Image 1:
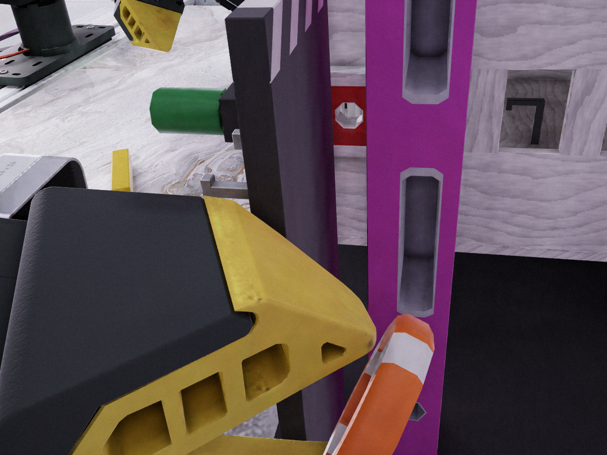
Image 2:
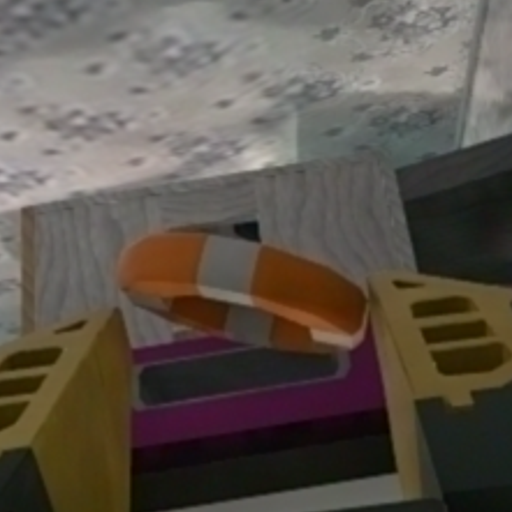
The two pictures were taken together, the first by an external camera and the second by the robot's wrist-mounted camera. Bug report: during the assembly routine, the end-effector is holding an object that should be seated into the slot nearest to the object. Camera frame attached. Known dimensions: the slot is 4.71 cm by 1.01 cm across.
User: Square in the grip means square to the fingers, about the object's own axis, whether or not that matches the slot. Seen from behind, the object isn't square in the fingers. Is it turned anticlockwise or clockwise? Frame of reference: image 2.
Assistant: clockwise

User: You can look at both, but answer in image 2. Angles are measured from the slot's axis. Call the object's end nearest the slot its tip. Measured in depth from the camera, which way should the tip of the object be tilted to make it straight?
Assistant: Toward the camera

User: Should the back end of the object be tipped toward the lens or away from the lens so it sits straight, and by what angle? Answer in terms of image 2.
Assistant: Away from the lens, 11°

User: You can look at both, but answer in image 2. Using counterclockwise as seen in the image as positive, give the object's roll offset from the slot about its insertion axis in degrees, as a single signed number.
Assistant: -21

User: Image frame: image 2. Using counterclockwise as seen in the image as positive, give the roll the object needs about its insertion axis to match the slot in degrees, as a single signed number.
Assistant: 21

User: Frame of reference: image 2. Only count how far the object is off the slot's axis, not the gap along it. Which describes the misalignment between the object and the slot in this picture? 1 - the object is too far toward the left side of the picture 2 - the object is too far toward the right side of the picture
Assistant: 2

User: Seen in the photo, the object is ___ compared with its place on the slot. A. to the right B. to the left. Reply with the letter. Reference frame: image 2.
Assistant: A

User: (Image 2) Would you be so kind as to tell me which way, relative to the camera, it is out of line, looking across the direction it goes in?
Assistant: Toward the camera
